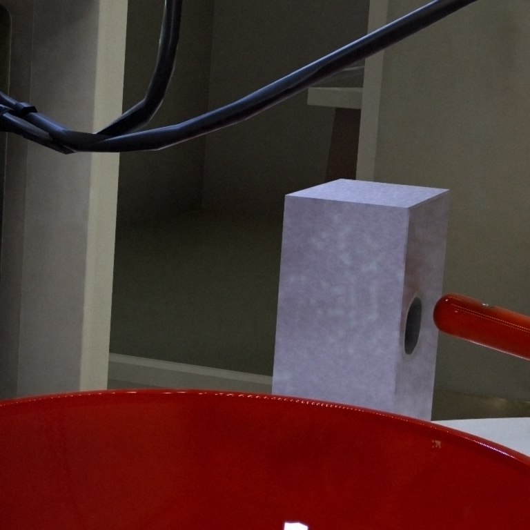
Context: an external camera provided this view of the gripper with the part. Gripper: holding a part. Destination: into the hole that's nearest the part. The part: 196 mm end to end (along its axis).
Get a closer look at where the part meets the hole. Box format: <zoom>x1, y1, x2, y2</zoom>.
<zoom>360, 240, 530, 410</zoom>
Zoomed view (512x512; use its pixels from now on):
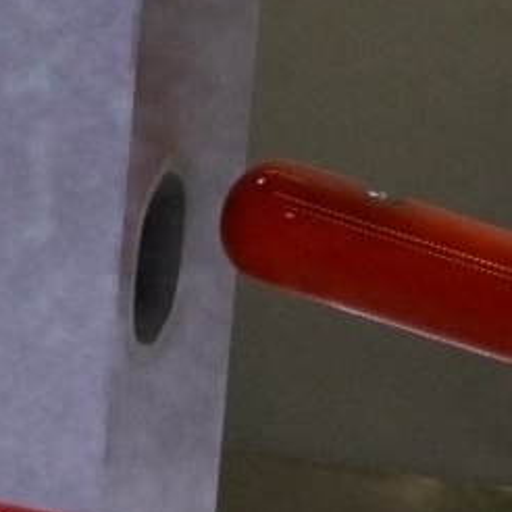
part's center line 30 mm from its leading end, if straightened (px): x=494, y=236
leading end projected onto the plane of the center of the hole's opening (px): x=177, y=196
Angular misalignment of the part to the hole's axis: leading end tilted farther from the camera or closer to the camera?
closer
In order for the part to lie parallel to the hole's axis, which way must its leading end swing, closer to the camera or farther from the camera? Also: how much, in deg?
farther, 4°
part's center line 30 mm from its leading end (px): x=484, y=290
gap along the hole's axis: 5.3 mm
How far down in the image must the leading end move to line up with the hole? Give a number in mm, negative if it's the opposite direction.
7.1
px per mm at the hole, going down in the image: 9.1
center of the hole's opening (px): x=159, y=258
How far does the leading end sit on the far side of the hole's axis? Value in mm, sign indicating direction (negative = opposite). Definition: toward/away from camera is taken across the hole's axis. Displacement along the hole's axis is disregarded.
5.5
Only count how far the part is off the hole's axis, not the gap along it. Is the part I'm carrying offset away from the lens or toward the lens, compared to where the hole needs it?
It's offset away from the lens.
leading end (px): x=224, y=202
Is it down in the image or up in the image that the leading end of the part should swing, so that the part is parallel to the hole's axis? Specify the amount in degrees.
down, 11°
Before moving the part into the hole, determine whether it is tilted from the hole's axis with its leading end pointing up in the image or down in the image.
up
